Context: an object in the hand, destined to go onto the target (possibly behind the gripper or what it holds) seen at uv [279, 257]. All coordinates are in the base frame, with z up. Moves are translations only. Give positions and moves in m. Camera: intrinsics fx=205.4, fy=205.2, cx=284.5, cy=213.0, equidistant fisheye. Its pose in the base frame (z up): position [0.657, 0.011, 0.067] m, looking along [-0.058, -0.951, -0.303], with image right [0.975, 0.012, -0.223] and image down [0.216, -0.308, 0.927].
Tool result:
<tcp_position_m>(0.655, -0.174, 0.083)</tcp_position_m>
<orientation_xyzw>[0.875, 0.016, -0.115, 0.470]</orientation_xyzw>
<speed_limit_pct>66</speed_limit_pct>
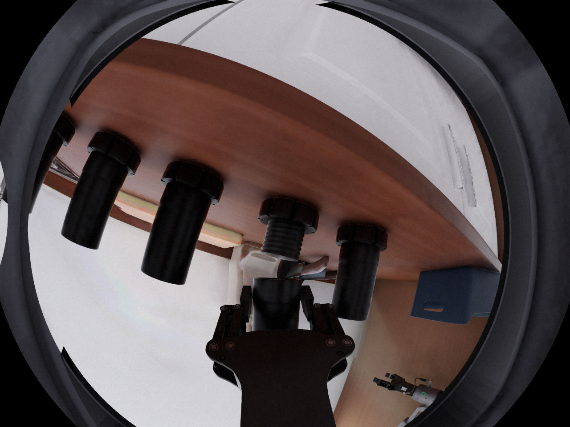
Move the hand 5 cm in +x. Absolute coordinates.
(0.705, -0.174, 0.083)

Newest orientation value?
[0.875, 0.016, -0.115, 0.470]
